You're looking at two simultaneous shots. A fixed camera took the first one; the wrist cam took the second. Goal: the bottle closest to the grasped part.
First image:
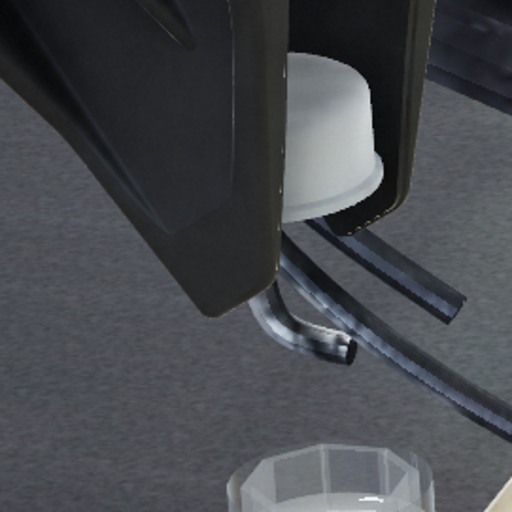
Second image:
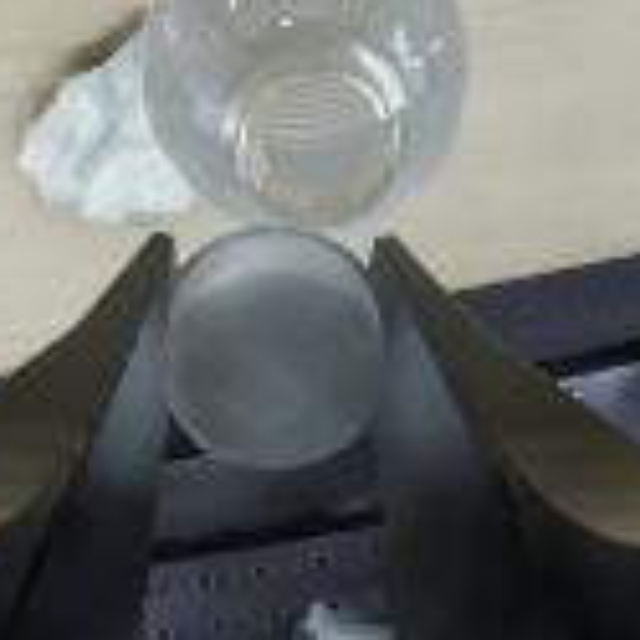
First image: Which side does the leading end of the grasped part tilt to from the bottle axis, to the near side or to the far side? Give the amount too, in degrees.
far side, 1°
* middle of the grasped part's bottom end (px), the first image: (265, 180)
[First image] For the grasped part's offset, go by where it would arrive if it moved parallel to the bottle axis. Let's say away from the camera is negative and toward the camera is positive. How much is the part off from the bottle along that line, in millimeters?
-12.1 mm
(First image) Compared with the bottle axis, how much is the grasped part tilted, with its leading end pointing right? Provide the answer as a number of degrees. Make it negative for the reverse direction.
-1
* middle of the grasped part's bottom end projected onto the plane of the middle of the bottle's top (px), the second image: (271, 222)
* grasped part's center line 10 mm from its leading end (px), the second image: (273, 368)
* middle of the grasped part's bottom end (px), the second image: (272, 330)
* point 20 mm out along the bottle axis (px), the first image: (319, 328)
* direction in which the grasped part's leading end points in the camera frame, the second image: [0.07, -0.37, 0.93]
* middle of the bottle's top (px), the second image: (317, 152)
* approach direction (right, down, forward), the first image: [0.05, 0.94, 0.35]
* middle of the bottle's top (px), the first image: (329, 479)
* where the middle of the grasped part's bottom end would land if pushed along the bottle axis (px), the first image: (284, 442)
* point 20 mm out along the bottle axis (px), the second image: (324, 201)
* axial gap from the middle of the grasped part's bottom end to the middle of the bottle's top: 35.0 mm
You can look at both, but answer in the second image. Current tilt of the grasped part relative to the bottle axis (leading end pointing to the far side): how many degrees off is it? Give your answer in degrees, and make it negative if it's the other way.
+1
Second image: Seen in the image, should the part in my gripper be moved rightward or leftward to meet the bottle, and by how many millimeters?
Rightward, 7.7 mm
